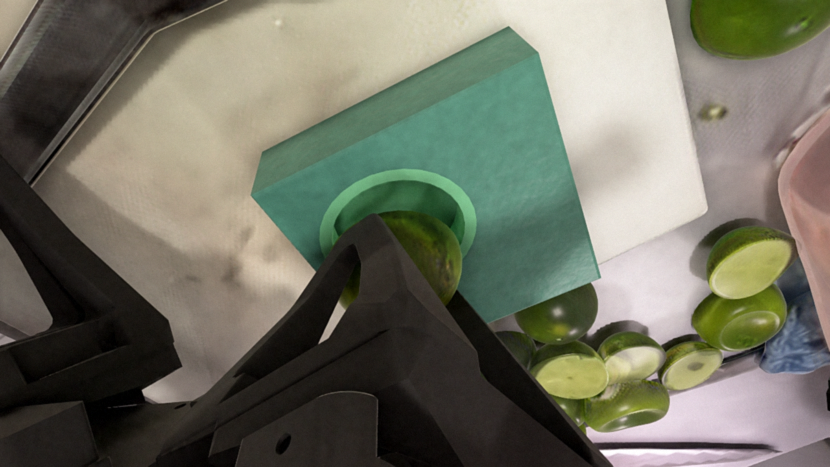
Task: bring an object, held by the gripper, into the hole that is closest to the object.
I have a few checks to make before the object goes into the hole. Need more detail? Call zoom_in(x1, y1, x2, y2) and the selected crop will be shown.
zoom_in(270, 90, 510, 330)
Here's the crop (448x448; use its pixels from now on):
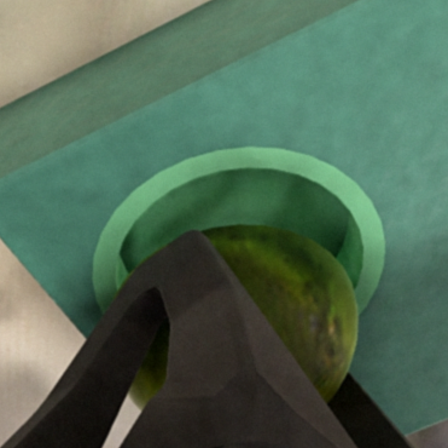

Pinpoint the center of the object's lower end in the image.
(233, 323)

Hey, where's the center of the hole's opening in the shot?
(241, 272)

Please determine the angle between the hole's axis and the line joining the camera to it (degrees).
38°

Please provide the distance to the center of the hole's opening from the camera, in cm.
16.3 cm

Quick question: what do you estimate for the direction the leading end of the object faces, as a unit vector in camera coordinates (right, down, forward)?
[-0.13, -0.59, 0.79]

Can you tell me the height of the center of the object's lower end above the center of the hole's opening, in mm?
7.4 mm

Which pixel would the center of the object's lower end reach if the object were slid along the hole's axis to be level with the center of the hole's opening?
(229, 298)

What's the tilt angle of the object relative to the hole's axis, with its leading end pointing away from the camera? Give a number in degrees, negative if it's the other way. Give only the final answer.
1

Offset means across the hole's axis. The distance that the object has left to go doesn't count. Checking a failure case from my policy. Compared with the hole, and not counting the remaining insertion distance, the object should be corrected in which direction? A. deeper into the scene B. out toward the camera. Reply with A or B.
B

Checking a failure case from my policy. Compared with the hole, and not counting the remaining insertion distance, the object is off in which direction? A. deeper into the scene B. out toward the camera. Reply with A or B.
A

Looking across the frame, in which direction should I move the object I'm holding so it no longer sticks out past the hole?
To the right.

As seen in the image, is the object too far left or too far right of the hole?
Too far left
